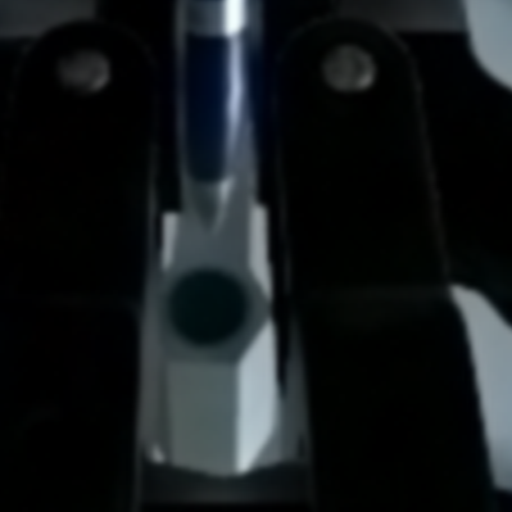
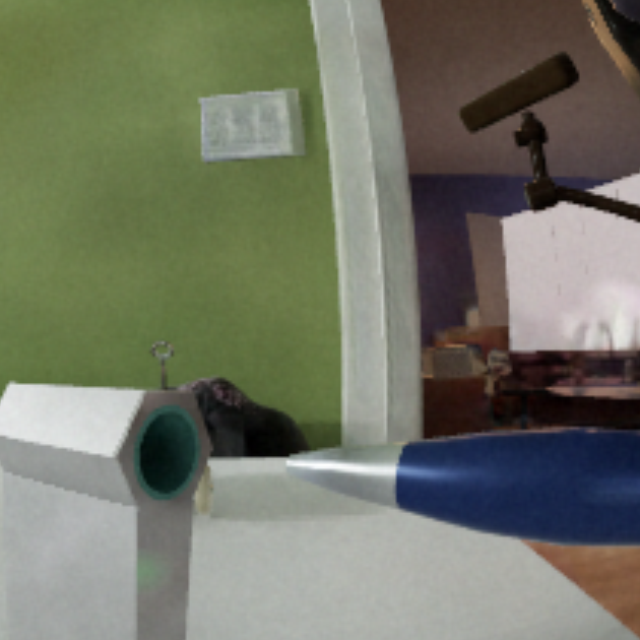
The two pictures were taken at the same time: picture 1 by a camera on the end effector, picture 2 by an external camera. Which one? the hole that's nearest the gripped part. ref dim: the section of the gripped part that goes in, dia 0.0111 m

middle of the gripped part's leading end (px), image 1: [210, 227]
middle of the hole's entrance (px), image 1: [207, 306]
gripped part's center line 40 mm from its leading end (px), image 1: [210, 31]
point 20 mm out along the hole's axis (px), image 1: [205, 226]
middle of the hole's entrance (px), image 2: [168, 452]
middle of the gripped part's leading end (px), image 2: [290, 464]
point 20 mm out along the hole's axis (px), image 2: [288, 468]
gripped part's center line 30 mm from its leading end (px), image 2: [543, 485]
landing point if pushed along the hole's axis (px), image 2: [165, 449]
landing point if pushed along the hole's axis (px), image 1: [211, 310]

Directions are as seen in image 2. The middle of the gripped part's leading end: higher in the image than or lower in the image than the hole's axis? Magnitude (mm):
higher, 0.4 mm

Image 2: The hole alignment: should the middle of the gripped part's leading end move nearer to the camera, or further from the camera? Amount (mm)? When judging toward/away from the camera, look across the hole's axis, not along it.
further, 0.8 mm

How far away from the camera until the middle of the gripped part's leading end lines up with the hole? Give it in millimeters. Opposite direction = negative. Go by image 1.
+0.6
